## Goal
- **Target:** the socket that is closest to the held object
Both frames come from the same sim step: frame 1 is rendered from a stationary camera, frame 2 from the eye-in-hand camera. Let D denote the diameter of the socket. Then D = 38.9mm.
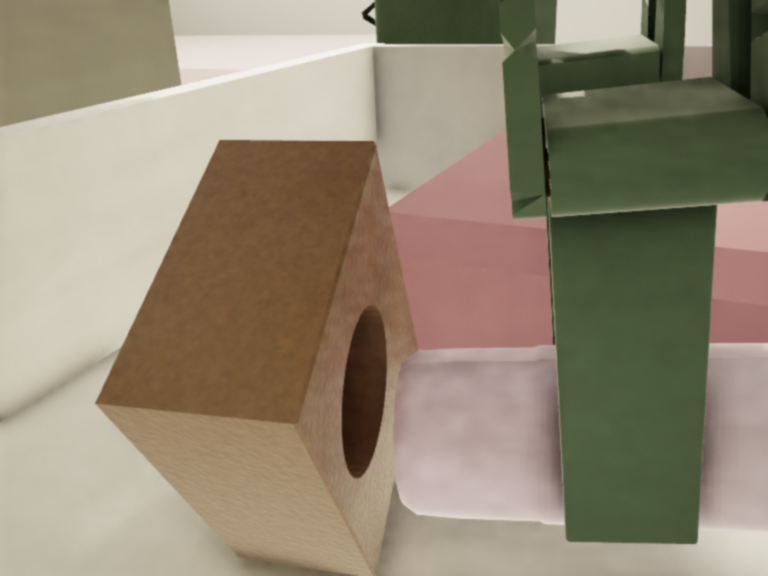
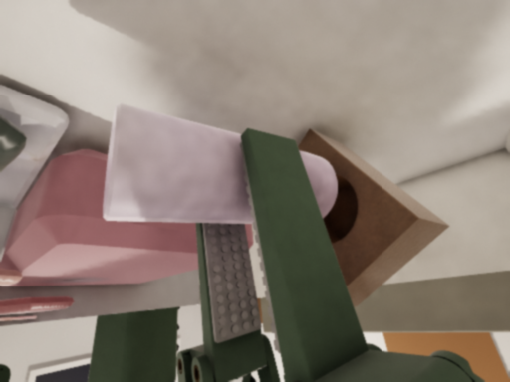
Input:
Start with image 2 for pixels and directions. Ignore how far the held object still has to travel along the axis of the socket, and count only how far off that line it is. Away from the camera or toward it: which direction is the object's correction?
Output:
Toward the camera.
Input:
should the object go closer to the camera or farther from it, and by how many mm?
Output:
closer to the camera, 3 mm
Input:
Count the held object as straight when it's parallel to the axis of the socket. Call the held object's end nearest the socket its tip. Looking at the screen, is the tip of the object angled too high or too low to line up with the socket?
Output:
Too high
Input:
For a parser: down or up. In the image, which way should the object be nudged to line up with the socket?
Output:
down
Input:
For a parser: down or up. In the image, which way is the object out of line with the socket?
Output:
up
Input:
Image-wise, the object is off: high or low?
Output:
High
